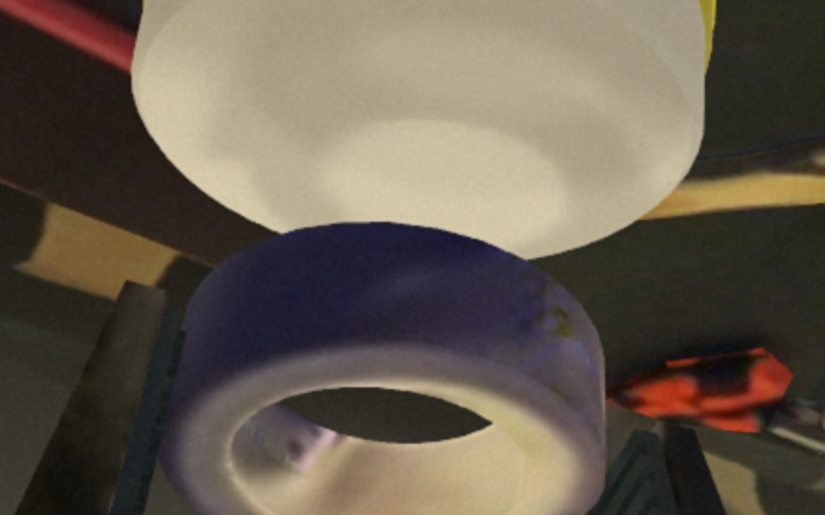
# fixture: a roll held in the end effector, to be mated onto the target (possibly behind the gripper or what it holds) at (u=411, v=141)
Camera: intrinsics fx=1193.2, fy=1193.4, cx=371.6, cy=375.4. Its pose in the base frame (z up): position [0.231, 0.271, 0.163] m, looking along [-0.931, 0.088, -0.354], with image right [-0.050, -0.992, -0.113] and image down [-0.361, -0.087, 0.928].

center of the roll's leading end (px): (390, 364)
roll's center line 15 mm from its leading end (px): (380, 462)
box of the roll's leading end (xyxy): [182, 220, 603, 473]
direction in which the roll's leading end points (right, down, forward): [0.09, -0.80, 0.59]
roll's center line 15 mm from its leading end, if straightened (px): (377, 475)
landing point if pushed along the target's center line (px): (413, 166)
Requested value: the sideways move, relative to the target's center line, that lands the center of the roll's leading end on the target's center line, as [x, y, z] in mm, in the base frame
[6.2, 0.1, 0.0]
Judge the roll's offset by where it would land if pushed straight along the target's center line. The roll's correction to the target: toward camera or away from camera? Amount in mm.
Toward camera, 6.1 mm.
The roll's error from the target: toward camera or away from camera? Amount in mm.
Away from camera, 6.1 mm.
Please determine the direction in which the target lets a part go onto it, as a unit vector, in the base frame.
[0.00, 0.00, -1.00]
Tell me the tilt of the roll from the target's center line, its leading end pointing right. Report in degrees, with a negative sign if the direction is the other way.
-0.8
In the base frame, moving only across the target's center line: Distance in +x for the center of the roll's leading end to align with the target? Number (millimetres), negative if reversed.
6.2
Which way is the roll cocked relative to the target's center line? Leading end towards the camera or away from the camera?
away
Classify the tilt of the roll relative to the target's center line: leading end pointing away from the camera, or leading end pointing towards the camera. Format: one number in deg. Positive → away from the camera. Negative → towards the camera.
15.2
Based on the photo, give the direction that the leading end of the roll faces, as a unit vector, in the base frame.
[-0.26, 0.03, -0.96]
